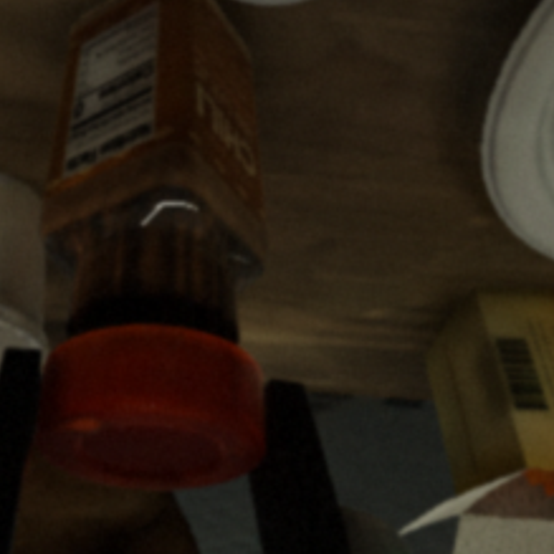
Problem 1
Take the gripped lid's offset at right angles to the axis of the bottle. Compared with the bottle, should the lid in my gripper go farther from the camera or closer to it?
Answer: It should go farther from the camera.
